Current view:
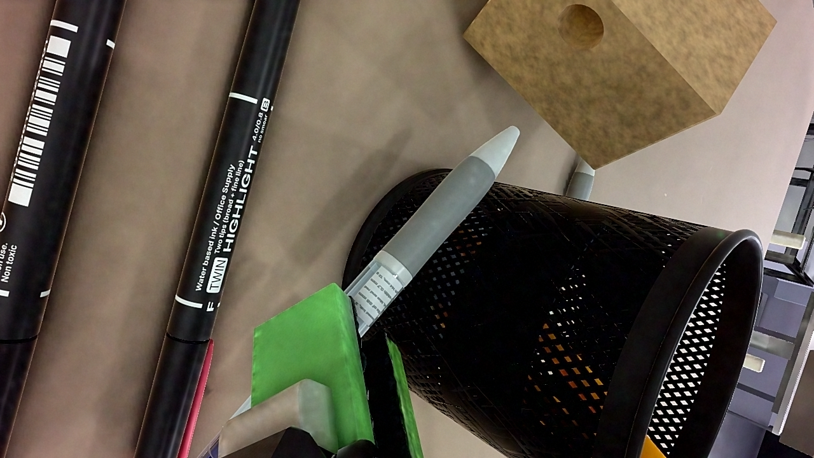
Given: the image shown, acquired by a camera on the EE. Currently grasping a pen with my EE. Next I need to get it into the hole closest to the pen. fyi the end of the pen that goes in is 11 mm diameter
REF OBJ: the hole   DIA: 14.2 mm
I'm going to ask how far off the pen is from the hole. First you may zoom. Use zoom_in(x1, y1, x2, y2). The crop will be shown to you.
zoom_in(340, 0, 700, 360)
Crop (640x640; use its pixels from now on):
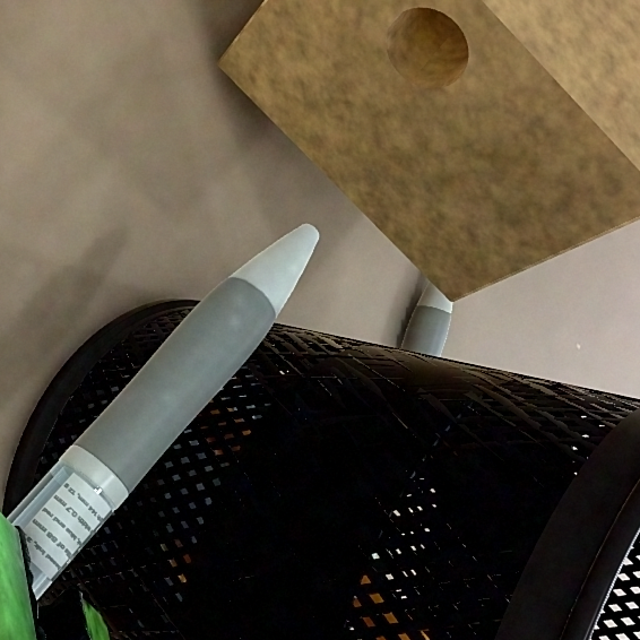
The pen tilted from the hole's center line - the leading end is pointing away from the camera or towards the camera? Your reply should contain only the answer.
Towards
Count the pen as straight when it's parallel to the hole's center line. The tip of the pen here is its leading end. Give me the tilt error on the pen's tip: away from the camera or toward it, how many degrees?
Toward the camera, 6°
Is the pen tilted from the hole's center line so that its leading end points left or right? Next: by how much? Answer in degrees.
Right, 1°
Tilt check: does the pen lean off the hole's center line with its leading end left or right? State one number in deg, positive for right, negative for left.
1
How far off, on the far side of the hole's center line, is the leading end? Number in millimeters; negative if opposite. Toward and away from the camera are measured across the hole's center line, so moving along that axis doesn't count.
8
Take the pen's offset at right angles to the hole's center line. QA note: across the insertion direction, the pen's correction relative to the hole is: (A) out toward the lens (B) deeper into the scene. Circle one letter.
A
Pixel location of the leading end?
(311, 231)
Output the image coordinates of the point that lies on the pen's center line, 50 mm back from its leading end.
(101, 467)
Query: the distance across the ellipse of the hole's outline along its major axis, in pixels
88 px
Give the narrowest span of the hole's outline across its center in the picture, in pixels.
75 px
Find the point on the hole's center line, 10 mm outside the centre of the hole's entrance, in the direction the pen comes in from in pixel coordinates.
(395, 85)
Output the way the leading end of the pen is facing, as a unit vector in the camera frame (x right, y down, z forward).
[0.65, -0.72, 0.25]
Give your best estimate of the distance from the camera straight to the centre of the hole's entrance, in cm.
15.9 cm
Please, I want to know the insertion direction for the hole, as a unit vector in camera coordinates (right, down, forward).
[0.61, -0.71, 0.35]
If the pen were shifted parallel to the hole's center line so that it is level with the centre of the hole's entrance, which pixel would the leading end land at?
(421, 99)
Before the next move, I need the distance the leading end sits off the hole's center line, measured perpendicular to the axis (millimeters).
9 mm
